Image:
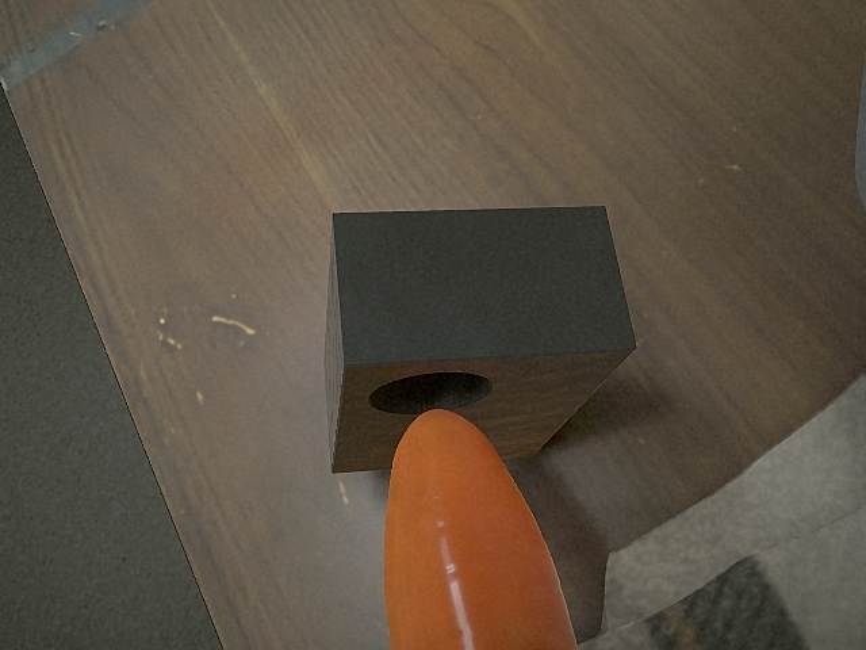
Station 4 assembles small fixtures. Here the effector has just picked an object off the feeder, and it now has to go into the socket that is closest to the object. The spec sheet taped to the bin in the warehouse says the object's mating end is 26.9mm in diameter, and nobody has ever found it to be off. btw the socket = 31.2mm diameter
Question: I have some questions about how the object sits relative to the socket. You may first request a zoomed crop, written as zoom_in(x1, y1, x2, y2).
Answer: zoom_in(190, 200, 640, 650)
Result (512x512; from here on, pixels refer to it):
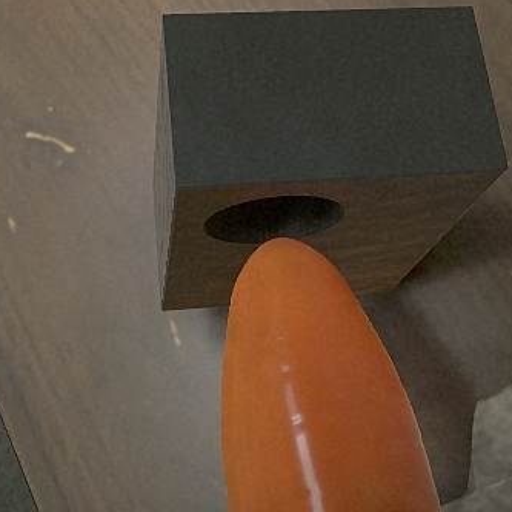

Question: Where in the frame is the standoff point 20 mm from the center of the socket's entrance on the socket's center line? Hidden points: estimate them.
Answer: [284, 313]

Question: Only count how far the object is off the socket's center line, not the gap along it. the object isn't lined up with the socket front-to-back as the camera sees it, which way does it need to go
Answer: back, away from the camera

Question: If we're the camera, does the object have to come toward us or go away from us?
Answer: away from us

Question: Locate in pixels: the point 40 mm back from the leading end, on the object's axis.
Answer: [318, 436]

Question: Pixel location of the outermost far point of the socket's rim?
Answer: [276, 242]

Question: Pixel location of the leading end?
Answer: [275, 239]

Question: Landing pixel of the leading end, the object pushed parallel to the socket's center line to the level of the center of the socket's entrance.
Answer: [272, 214]

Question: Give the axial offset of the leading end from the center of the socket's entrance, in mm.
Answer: 6 mm

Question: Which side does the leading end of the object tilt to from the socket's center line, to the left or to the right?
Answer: Left

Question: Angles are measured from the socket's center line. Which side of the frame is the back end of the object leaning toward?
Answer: Right

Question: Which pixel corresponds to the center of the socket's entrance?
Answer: [274, 221]

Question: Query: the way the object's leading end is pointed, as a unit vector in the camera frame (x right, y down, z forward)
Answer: [-0.20, -0.90, 0.39]

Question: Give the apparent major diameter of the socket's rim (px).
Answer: 142 px

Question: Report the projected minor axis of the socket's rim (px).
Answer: 45 px

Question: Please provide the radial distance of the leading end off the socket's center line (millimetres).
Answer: 5 mm
